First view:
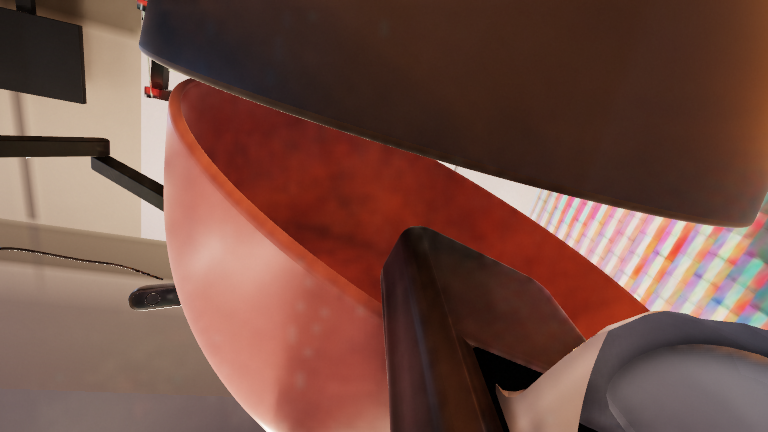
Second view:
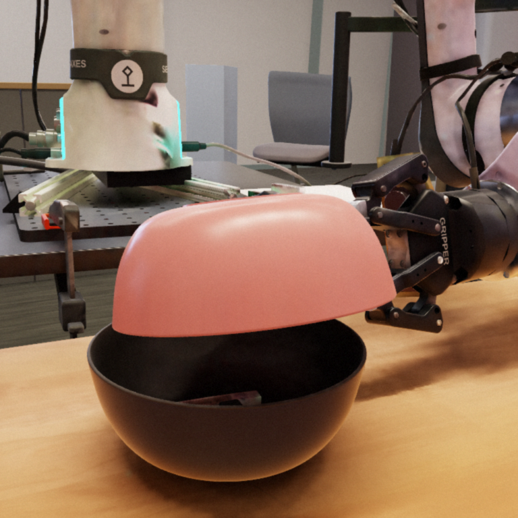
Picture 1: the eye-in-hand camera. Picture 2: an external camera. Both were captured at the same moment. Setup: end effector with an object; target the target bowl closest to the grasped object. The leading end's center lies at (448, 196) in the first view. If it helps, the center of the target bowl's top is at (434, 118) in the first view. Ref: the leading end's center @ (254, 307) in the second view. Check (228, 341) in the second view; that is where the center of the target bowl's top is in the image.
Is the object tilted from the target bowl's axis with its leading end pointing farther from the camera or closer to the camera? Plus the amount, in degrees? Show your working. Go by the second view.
If it were straight, the object would be seen about 71° from end-on
It's seen about 82° from end-on
Its back end leans 82 - 71 = 11° farther from the camera, so its leading end points closer to the camera
Answer: 11° closer

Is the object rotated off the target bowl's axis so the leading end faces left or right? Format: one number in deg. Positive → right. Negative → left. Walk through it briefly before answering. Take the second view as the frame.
Leading end at (254, 307)
50 mm back along its center line: (245, 225)
If it were straight, that would be at (255, 227)
The difference has a component of 10.0 px left
At about 1.68 px/mm, that's 10.0 / 1.68 = 6.0 mm
Its back end leans asin(6.0 / 50) = 7° that way, so its leading end points right
Answer: 7

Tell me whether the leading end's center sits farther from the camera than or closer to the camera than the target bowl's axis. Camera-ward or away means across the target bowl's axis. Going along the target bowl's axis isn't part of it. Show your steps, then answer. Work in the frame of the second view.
The second view: leading end at (254, 307), target bowl at (228, 341)
The first view: leading end at (448, 196), target bowl at (434, 118)
Let g be the gap along the axis, d the offset away from the second view's camera, and s the offset to the right in the second view
s ≈ 16.0 mm
In the second view it looks 20.7 mm out along the axis: 0.93 g + 0.38 d - 0.01 s = 20.7
In the first view it looks 12.9 mm across the axis (right is positive): -0.72 d + 0.7 s = 12.9
Solving: g = 23.4 mm, d = -2.4 mm
Answer: closer

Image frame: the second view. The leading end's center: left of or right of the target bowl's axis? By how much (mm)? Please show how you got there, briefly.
Leading end at (254, 307), target bowl at (228, 341)
Gap along the axis ≈ 23.4 mm
Pushed straight on, it lands at (254, 343)
Its miss has a component of 25.8 px right
Scale that way ≈ 1.61 px/mm
Offset = 25.8 / 1.61 = 16.0 mm
Answer: 16.0 mm right
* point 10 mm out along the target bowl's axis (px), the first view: (426, 145)
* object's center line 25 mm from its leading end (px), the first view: (413, 252)
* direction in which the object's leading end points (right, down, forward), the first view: [0.47, -0.82, -0.32]
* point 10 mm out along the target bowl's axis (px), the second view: (228, 326)
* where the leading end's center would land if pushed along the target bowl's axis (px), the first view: (471, 130)
